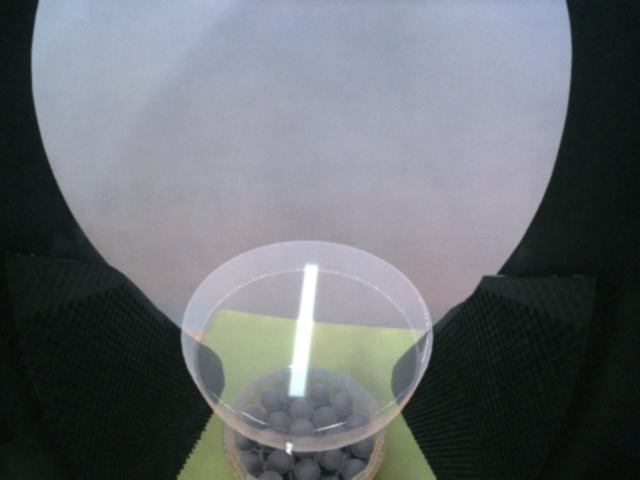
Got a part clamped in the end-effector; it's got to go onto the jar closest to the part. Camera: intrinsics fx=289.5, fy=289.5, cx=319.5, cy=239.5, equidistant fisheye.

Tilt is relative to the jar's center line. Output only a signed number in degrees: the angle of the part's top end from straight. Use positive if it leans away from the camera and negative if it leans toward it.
-6.2
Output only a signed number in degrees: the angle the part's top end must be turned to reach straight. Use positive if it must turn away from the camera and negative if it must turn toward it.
6.2
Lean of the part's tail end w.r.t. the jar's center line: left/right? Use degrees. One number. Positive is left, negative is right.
1.4
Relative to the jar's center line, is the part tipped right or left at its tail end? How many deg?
Left, 1.4°
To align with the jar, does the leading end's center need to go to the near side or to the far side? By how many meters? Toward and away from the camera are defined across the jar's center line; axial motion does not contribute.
Near side, 0.0070 m
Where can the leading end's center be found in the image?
[306, 340]
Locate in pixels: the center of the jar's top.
[304, 423]
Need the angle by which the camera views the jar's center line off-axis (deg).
26.8°
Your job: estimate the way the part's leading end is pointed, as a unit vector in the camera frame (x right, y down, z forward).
[-0.03, 0.84, 0.54]
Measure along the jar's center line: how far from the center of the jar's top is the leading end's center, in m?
0.0342 m
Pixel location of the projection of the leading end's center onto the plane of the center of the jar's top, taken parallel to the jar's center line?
[305, 405]
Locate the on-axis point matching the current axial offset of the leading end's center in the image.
[306, 360]
